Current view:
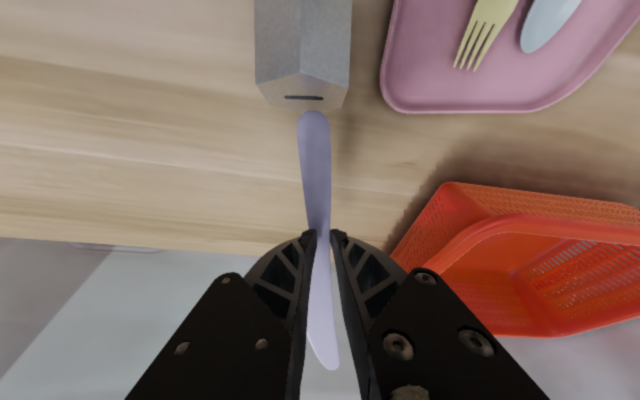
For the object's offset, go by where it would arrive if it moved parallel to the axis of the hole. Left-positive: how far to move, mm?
5.2 mm

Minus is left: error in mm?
5.2 mm

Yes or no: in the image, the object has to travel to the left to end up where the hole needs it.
Yes

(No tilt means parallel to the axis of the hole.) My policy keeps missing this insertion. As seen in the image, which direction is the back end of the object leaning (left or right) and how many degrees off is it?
Right, 4 degrees

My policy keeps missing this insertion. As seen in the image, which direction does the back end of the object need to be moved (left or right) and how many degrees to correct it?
Left, 4 degrees
